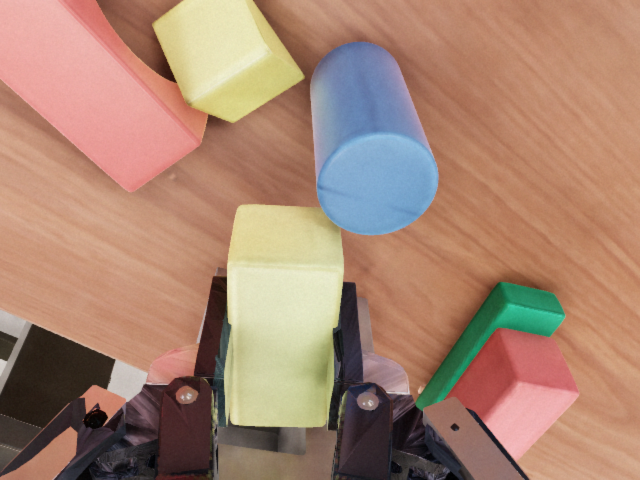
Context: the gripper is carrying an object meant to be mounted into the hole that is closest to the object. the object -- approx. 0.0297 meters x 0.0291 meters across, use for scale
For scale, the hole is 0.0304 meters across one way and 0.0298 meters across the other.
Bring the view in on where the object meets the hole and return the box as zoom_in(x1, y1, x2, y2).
zoom_in(100, 120, 460, 480)
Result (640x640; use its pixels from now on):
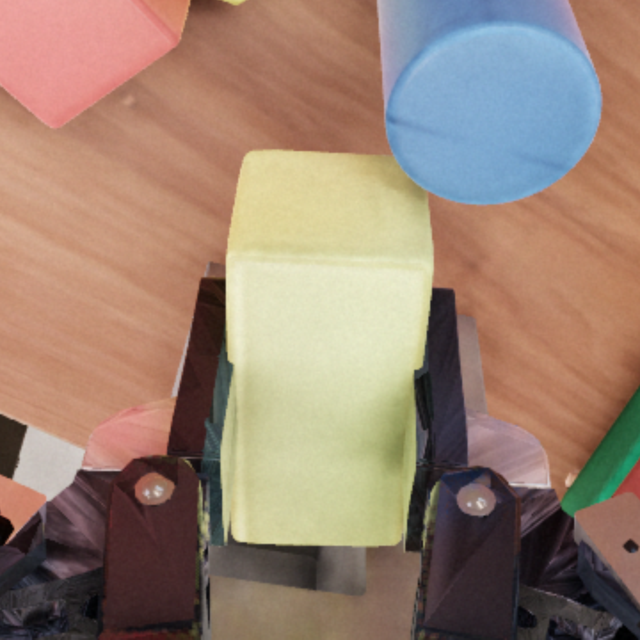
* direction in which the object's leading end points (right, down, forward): [-0.07, 0.83, 0.55]

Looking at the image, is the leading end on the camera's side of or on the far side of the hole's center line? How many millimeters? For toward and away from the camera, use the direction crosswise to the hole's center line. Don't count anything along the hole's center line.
far side, 1.3 mm

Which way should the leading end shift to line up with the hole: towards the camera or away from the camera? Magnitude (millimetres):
towards, 1.3 mm
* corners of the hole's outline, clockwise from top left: x=217, y=432, x=364, y=458, x=366, y=597, x=198, y=573
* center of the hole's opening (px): x=288, y=511
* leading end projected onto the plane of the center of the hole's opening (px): x=305, y=512
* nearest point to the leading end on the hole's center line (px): x=301, y=480
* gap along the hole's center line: 9.7 mm
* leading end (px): x=319, y=481

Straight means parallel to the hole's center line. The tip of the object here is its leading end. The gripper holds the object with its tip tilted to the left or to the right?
The tip is tilted to the right.

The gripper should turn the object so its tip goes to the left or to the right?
So the tip goes to the left.
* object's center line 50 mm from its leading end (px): x=330, y=258
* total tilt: 14 deg
